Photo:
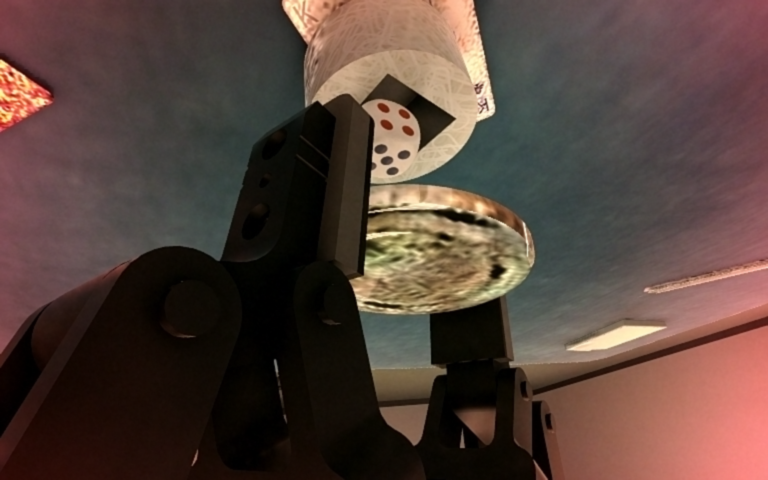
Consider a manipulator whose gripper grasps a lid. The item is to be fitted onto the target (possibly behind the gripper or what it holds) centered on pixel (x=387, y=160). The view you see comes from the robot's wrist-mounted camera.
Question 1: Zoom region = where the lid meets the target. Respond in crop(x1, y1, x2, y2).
crop(250, 0, 600, 350)
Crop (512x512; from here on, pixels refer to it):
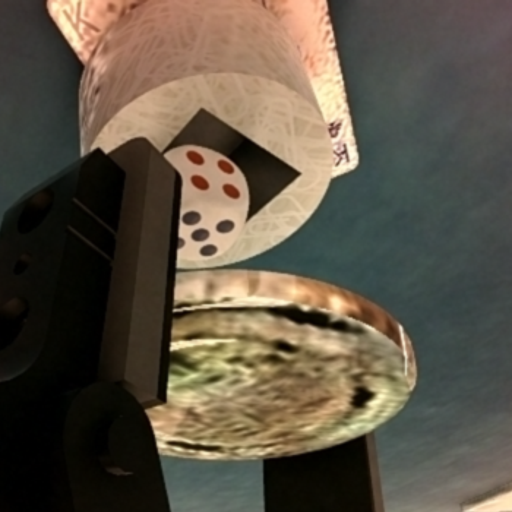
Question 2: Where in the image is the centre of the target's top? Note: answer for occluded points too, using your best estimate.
x=200, y=234
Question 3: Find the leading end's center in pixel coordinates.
x=225, y=380
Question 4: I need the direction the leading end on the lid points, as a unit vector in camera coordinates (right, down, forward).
[0.03, -0.87, 0.50]
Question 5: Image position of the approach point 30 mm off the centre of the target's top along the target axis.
x=223, y=360
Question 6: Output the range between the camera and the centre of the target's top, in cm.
12.0 cm
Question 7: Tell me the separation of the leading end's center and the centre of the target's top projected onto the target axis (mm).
36.0
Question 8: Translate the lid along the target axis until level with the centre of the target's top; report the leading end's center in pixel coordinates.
x=198, y=222
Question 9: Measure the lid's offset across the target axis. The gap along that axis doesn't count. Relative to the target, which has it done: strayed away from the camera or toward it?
toward
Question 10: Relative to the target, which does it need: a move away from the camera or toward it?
away
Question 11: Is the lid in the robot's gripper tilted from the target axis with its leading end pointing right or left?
right
